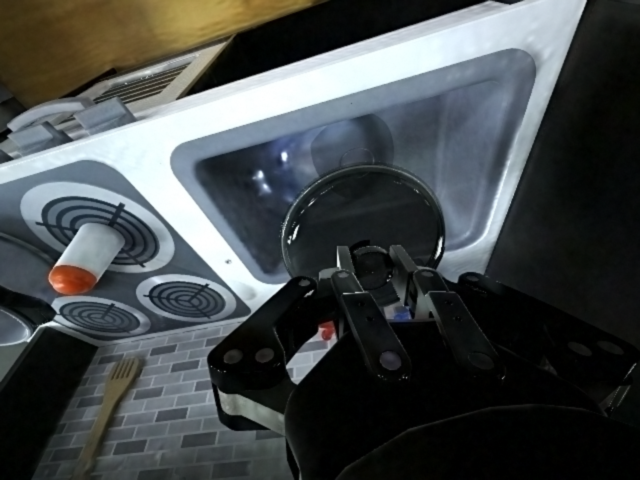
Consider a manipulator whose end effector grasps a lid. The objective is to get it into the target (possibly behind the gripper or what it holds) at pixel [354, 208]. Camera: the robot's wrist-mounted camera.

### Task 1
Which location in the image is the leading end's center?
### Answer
[361, 243]
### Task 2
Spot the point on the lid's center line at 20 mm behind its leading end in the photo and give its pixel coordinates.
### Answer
[366, 258]
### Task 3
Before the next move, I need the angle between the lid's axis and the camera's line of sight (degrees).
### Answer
32
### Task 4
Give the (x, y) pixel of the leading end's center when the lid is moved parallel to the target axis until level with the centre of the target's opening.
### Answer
[351, 200]
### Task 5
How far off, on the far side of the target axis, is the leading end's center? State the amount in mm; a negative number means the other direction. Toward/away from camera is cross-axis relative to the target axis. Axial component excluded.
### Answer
-9.8
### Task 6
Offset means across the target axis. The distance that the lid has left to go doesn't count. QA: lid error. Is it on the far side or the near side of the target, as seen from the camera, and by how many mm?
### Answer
Near side, 9.8 mm
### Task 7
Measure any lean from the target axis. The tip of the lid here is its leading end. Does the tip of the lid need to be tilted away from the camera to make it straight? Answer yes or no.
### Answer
no
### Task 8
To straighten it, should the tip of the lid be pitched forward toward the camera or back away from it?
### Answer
The tip should be pitched forward toward the camera.
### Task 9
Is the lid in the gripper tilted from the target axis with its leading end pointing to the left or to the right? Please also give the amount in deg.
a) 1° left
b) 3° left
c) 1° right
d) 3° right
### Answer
b
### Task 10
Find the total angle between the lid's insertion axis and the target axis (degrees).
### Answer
18
